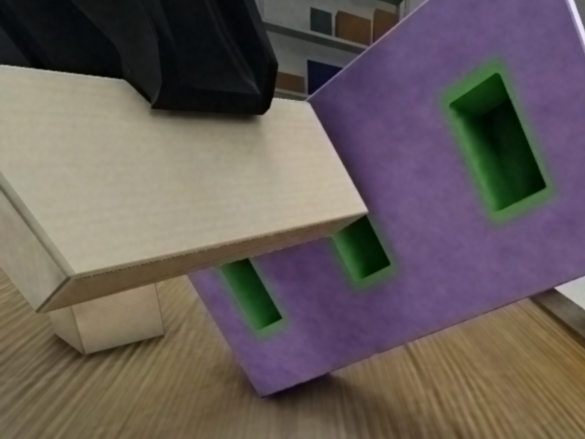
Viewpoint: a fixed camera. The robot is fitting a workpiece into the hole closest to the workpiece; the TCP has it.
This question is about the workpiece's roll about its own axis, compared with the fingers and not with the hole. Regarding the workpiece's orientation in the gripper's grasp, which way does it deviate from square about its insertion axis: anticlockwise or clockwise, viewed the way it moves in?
Clockwise
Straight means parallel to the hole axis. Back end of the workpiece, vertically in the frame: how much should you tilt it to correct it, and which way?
4°, up
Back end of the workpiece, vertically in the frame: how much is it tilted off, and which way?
4°, down
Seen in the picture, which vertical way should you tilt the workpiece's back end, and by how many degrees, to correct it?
Up, 4°
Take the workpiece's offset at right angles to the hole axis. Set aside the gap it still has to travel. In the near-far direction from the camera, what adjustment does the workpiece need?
Move it farther from the camera.
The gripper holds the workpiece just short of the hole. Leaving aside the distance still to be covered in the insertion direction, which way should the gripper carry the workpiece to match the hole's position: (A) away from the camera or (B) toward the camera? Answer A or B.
A
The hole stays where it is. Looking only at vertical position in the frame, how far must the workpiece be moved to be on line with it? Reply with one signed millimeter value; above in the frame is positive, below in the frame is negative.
-16.5 mm
